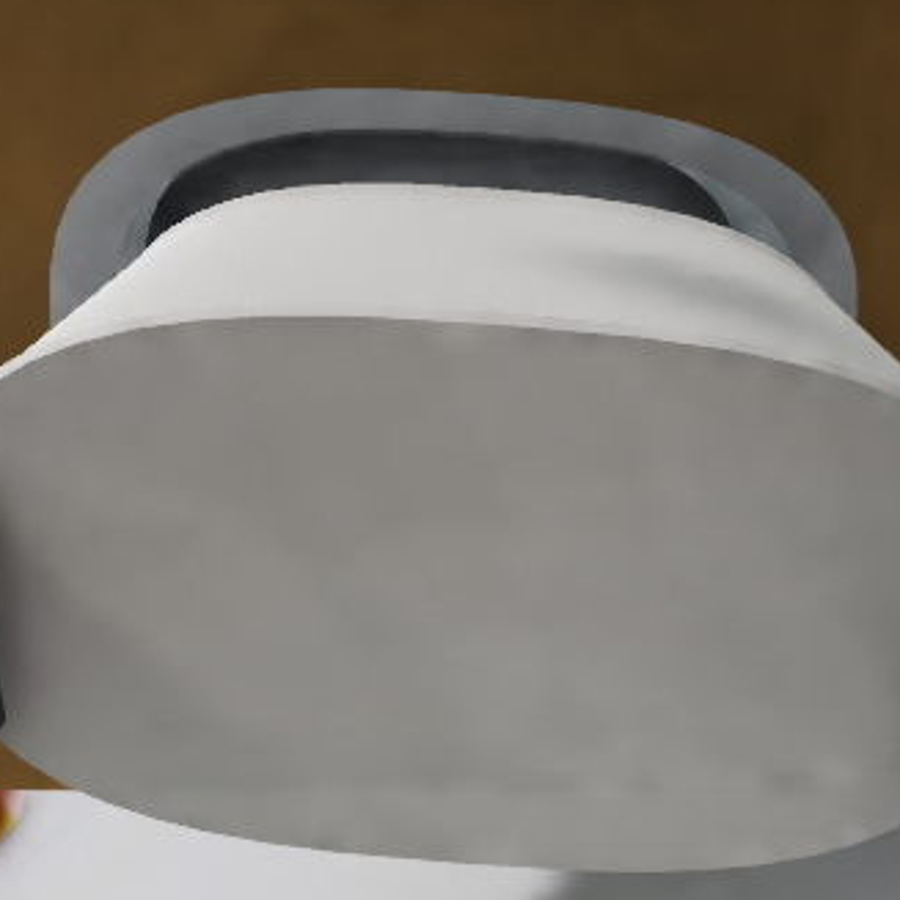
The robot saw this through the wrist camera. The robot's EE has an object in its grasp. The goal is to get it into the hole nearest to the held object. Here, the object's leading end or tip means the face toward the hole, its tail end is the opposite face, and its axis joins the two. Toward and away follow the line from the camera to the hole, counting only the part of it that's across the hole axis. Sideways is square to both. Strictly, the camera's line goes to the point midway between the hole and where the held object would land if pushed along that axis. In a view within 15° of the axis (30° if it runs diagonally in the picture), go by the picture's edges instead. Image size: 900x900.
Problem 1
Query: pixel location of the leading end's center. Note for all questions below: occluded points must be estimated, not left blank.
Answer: (478, 393)

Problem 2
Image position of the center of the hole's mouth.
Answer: (463, 345)

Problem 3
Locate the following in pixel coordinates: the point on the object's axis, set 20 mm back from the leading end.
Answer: (477, 475)

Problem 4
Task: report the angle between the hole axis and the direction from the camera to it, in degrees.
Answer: 15

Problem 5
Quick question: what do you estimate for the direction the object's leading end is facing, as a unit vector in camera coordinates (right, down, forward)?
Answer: [0.03, -0.39, 0.92]

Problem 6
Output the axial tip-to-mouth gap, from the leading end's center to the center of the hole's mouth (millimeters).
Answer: 17.0

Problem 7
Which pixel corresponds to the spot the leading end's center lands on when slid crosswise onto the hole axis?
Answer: (480, 388)

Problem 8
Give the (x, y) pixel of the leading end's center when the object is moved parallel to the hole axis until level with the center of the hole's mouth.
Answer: (461, 350)

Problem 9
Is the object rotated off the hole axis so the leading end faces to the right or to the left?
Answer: right

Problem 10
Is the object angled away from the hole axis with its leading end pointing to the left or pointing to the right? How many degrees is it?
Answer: 7 degrees right

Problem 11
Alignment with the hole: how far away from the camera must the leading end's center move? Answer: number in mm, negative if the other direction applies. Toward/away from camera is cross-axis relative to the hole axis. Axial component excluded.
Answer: -0.4
